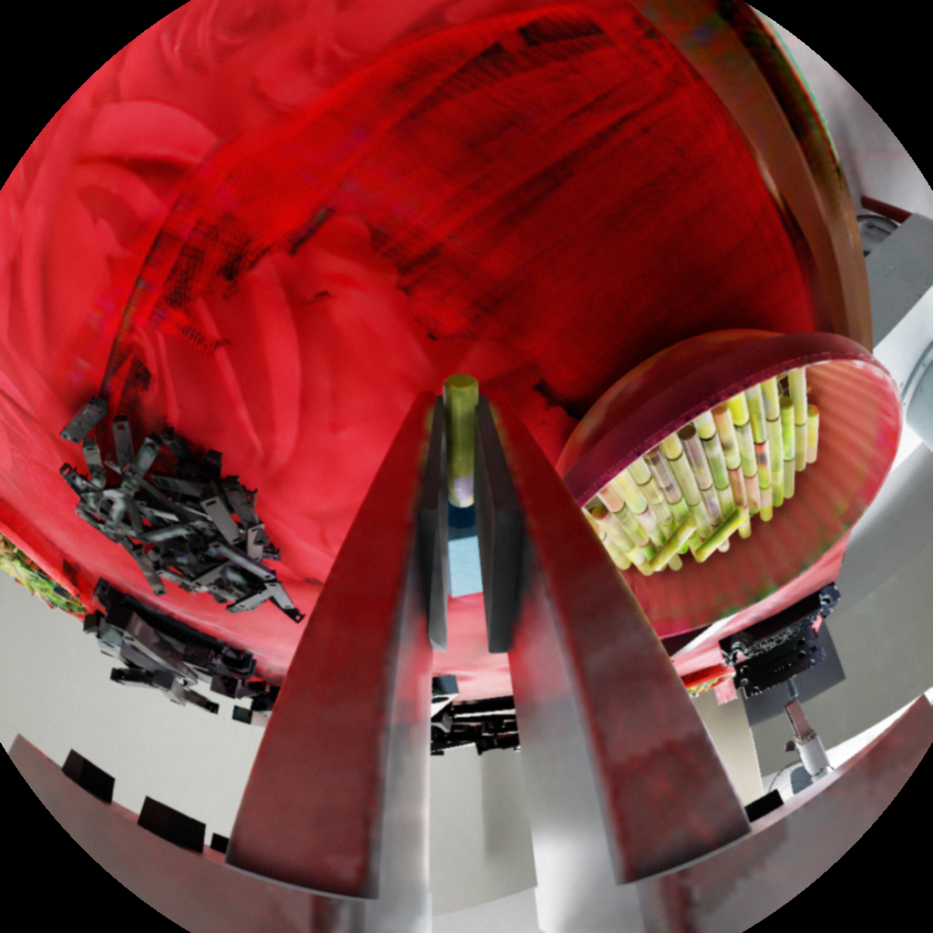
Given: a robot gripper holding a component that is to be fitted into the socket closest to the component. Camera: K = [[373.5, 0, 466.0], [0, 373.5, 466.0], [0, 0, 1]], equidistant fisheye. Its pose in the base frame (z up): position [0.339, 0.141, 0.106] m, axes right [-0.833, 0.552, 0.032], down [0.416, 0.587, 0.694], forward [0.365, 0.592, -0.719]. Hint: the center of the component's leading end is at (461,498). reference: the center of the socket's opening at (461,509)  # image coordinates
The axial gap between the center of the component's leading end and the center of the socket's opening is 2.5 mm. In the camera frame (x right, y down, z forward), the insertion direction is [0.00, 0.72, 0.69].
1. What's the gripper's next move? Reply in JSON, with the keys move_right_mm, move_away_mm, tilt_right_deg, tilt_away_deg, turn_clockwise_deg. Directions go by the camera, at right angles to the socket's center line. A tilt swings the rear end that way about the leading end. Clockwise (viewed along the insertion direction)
{"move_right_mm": -0.2, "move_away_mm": -1.9, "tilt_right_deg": 0, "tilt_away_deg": -1, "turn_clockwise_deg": 0}
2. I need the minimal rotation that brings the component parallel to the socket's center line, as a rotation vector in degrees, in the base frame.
[-1, 1, 0]
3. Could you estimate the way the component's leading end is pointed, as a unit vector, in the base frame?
[0.55, 0.83, 0.03]
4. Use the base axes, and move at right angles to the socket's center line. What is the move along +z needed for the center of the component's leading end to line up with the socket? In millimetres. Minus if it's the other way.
2
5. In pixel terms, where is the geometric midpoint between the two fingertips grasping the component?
(461,447)
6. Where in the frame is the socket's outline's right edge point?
(484,509)
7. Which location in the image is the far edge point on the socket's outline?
(461,492)
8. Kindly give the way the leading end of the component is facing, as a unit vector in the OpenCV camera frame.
[0.00, 0.74, 0.68]
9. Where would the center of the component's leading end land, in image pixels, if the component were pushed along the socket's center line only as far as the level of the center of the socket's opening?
(462,504)
